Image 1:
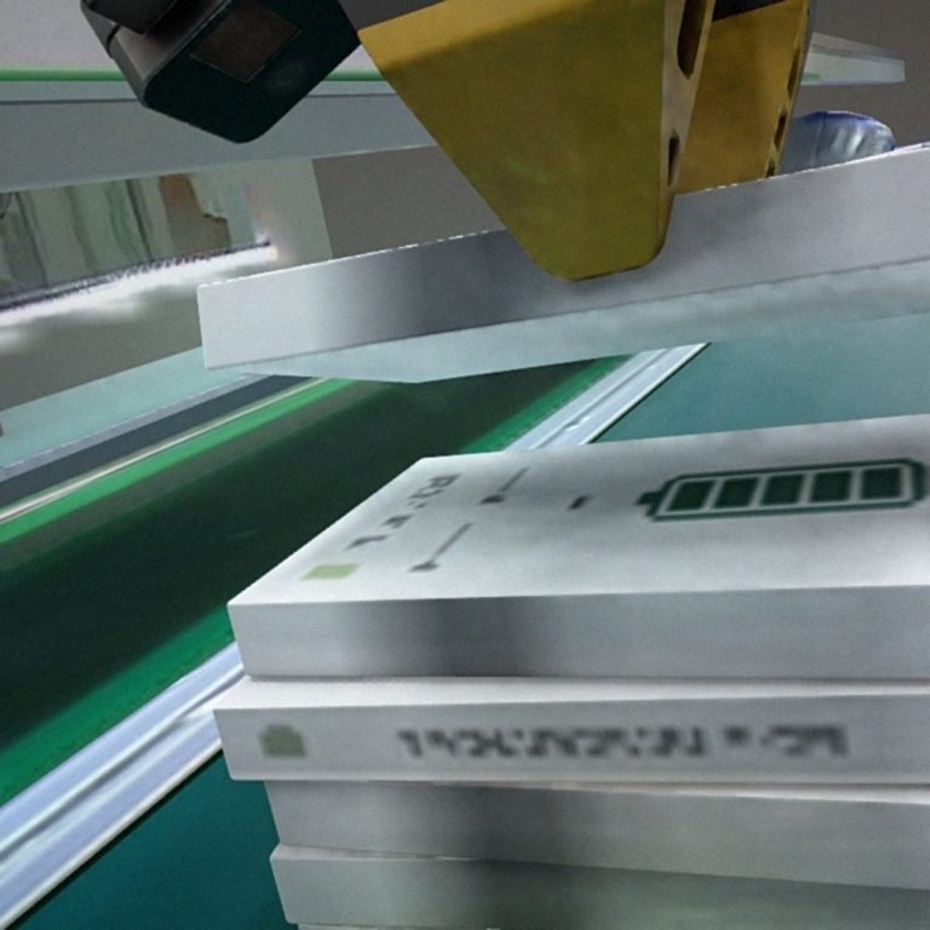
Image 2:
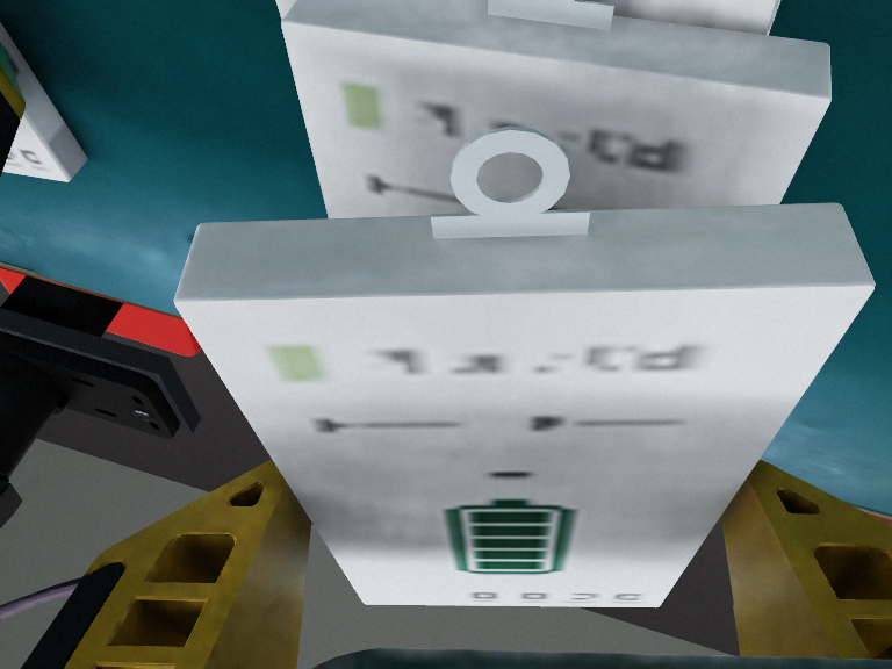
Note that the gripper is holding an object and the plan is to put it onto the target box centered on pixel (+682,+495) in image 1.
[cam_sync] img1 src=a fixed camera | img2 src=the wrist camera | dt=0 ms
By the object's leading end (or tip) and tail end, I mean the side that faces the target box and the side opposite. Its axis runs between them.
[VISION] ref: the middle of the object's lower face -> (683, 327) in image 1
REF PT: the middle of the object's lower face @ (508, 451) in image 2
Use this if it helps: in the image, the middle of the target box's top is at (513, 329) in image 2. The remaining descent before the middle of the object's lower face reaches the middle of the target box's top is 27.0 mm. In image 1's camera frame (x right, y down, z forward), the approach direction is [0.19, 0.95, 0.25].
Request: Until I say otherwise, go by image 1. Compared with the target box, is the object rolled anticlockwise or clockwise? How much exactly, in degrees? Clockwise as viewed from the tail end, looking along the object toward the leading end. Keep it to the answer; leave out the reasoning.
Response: Anticlockwise, 2°
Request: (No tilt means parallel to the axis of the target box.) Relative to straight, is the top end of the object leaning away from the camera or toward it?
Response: It leans 14 degrees away from the camera.
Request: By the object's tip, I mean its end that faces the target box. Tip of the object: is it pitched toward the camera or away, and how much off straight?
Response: Toward, 14°
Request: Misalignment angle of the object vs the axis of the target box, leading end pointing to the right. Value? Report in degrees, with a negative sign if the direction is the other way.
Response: -2
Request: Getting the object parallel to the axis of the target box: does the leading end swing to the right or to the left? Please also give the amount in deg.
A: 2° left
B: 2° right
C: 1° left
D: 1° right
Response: B
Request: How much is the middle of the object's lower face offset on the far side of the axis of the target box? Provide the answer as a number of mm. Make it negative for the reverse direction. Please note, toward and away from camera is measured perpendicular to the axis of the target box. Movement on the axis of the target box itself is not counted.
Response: +5
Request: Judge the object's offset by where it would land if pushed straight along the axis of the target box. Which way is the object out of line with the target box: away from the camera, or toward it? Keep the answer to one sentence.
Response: It is out of line away from the camera.
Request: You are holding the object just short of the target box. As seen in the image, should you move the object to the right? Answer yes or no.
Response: No
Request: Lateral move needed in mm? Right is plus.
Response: -4 mm
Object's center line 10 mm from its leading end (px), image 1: (677, 266)
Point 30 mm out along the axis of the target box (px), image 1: (656, 317)
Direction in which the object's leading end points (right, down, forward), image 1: [0.11, 0.99, 0.01]
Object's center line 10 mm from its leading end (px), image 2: (509, 499)
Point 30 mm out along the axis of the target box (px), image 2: (478, 451)
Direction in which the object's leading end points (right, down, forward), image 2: [0.03, -0.82, 0.58]
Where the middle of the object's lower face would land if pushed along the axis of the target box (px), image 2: (536, 341)
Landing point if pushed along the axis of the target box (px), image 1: (705, 484)
